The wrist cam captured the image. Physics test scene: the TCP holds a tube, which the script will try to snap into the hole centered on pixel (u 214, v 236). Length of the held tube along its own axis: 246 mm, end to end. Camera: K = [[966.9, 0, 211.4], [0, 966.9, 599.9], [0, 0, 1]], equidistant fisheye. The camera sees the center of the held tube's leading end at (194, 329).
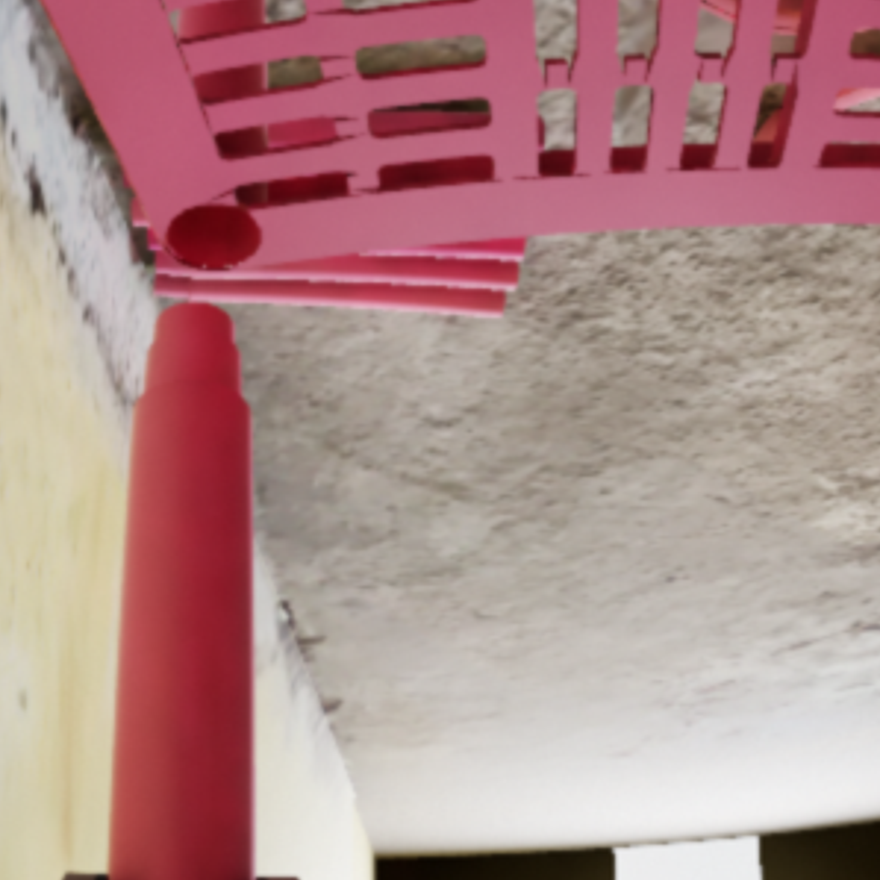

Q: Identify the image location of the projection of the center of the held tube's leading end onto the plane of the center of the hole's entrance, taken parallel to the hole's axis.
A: (197, 262)
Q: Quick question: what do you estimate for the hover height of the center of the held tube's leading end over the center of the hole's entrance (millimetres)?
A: 20
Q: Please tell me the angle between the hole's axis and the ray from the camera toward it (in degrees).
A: 47
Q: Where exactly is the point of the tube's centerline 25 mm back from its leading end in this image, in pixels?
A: (191, 418)
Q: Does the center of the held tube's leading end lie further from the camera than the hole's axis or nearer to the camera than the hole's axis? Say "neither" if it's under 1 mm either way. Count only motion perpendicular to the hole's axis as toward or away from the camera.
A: further
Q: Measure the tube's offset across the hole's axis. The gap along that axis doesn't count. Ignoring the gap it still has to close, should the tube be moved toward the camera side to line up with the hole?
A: Yes
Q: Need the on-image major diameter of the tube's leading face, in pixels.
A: 81
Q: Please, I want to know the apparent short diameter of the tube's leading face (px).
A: 54
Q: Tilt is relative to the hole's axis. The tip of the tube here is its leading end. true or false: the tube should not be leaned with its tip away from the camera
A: true
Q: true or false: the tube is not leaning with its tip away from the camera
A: false
